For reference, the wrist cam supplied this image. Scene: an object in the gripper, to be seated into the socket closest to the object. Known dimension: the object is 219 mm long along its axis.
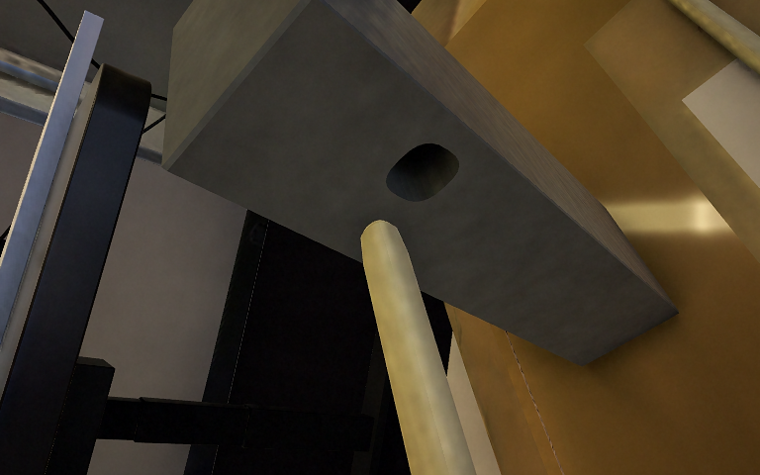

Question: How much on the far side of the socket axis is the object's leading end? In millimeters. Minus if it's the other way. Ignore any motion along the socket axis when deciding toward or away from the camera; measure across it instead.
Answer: -8
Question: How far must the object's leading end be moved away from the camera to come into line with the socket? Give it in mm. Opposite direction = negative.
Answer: 8
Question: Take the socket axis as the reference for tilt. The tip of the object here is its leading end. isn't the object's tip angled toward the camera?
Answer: yes
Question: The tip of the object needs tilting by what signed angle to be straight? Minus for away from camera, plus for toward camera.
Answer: -7°
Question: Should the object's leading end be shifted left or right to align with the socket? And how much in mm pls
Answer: Right, 6 mm
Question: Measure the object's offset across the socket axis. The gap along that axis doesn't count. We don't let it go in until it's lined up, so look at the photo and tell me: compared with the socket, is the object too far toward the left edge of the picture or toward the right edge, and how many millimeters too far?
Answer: Toward the left edge, 6 mm
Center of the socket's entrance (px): (422, 174)
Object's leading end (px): (377, 228)
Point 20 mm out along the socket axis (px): (482, 320)
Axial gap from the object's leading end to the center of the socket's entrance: 13 mm
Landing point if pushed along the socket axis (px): (351, 139)
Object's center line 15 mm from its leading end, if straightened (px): (424, 385)
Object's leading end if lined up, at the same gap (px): (457, 258)
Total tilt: 7°
